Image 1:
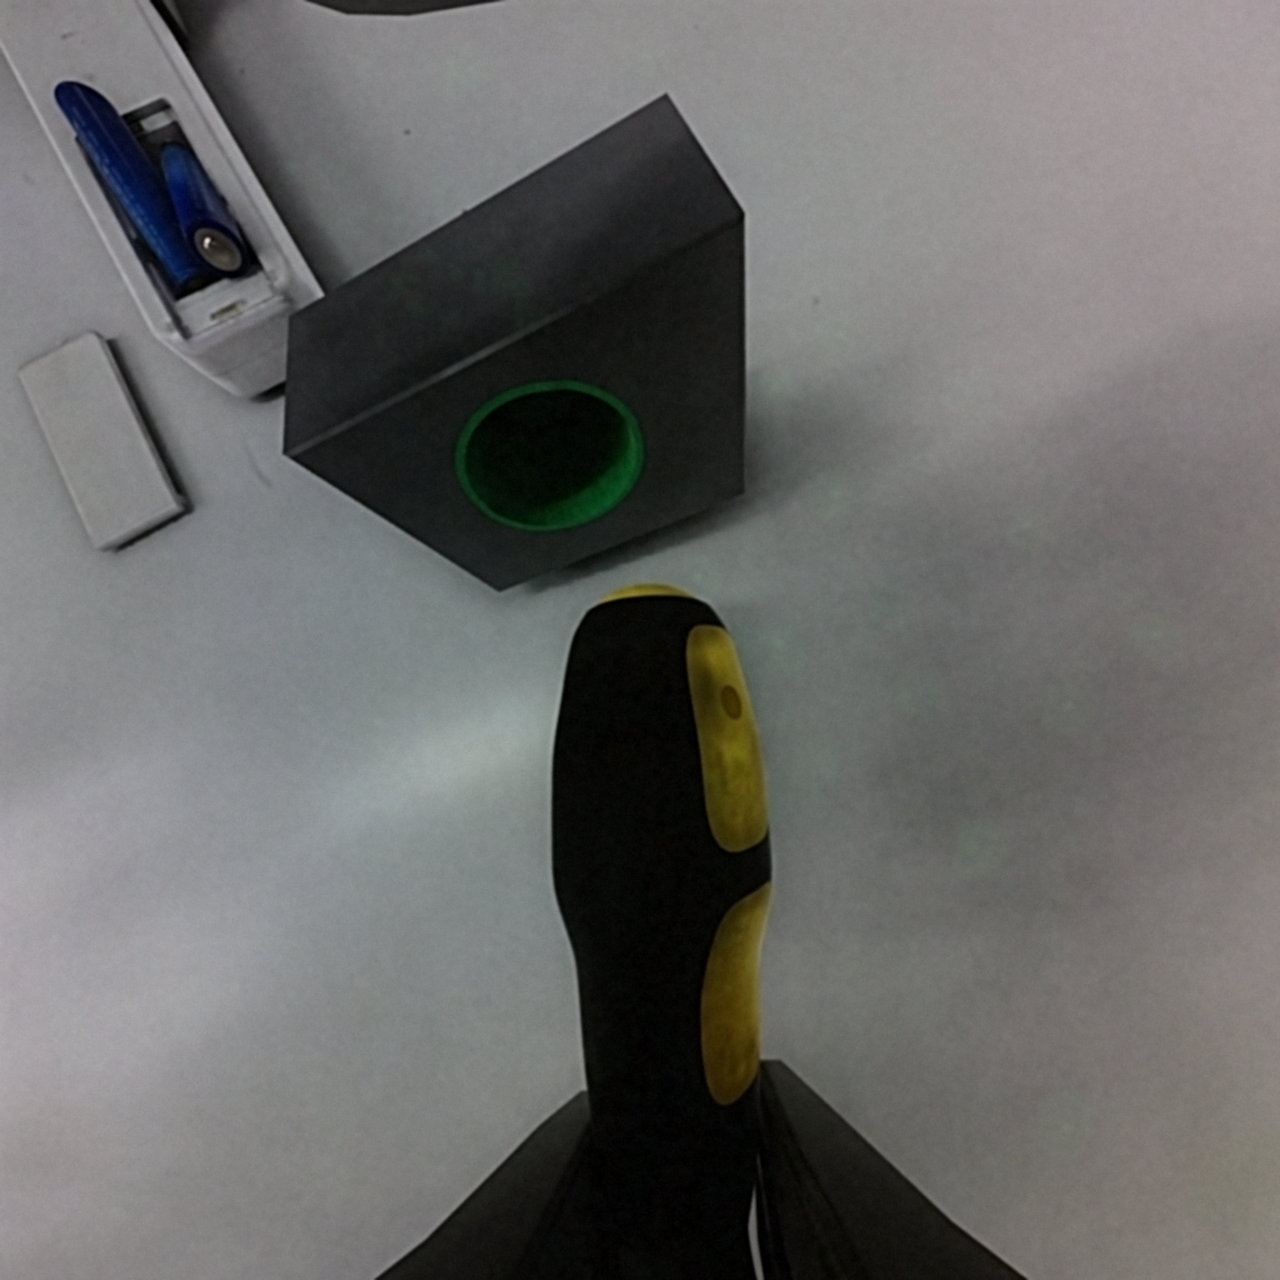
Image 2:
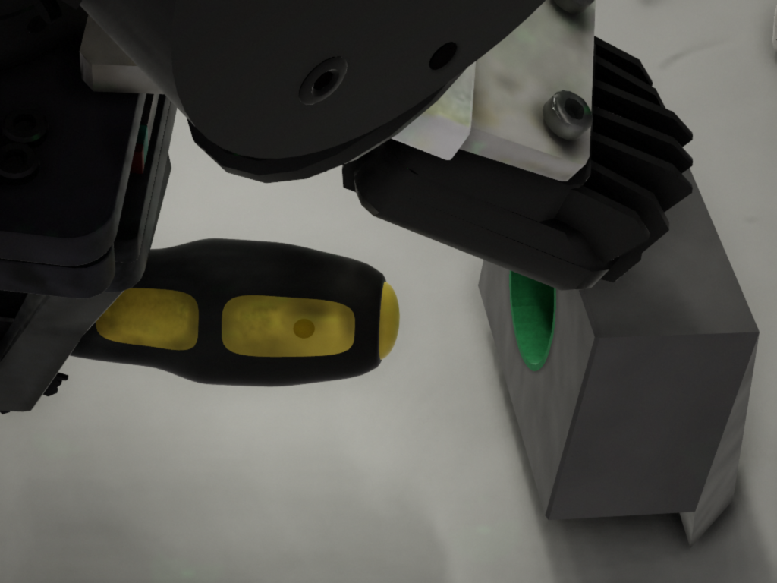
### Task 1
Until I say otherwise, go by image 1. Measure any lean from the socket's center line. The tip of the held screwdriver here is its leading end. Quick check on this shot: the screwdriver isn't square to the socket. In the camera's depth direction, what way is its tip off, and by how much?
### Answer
Toward the camera, 11.0°

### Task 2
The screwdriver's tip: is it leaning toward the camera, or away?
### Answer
toward

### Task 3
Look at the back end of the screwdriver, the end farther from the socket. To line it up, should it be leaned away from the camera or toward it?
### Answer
Toward it

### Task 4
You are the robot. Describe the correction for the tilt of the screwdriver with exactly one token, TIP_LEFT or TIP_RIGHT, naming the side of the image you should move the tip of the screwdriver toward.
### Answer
TIP_LEFT

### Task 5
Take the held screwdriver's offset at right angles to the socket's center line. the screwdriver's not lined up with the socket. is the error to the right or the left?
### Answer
to the right

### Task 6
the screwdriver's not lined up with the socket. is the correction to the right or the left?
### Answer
to the left

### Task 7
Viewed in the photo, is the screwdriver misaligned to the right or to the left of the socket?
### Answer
Right

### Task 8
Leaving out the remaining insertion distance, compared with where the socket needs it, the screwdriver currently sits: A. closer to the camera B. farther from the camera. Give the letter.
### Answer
A
